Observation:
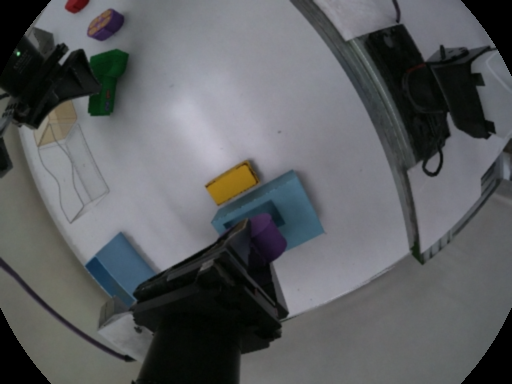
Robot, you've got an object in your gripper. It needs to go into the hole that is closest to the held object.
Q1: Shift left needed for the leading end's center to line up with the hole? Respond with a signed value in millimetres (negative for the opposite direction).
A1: 0.7
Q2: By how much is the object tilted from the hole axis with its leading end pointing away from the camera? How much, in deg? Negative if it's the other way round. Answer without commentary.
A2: -6.2
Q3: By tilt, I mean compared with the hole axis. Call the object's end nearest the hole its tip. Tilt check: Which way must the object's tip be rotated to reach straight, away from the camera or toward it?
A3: The tip must be rotated 6.2° away from the camera.
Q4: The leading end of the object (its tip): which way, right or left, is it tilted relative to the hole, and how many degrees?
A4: Right, 4.9°
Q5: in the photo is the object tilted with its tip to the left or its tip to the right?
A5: right
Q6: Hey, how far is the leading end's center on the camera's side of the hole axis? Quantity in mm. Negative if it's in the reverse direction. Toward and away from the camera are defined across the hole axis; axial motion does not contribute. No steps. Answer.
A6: 6.3
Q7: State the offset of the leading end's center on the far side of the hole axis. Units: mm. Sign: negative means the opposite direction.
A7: -6.3
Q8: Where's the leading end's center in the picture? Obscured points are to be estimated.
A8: (253, 231)
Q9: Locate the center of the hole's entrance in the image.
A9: (253, 224)
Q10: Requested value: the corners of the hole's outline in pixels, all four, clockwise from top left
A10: (222, 224), (271, 199), (285, 223), (238, 246)
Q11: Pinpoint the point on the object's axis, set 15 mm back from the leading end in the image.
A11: (251, 240)
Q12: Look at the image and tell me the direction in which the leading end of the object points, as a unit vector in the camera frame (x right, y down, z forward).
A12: [0.15, -0.40, 0.90]
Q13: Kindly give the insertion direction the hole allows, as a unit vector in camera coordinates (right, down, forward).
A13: [0.05, -0.32, 0.95]
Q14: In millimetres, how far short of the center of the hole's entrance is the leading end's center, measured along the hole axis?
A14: Can't tell exactly at this size: probably 15 to 39 mm. A closer look would help.
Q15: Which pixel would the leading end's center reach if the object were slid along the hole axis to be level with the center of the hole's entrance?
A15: (255, 219)
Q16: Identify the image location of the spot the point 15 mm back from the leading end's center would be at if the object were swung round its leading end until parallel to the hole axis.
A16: (252, 239)
